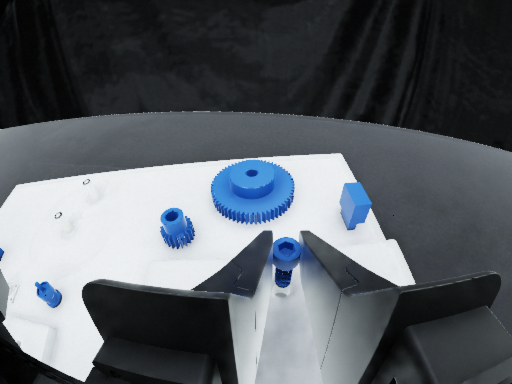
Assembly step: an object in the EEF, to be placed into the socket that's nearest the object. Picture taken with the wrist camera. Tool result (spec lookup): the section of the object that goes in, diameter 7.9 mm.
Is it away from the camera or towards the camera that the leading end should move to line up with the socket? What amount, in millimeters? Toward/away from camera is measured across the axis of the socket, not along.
2.1 mm towards
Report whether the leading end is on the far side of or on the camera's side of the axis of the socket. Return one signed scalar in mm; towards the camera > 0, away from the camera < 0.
-2.1
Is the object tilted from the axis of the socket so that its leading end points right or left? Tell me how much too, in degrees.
0°
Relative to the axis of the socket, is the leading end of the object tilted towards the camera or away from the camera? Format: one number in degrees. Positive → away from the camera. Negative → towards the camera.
-1
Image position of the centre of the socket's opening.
(281, 289)
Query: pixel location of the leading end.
(282, 280)
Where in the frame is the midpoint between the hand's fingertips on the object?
(283, 241)
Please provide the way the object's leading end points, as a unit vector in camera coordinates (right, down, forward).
[0.02, 0.75, 0.66]
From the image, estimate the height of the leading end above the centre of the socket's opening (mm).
5.7
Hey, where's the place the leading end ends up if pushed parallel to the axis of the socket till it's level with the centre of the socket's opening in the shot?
(281, 285)
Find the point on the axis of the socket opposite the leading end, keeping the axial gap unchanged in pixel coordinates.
(282, 284)
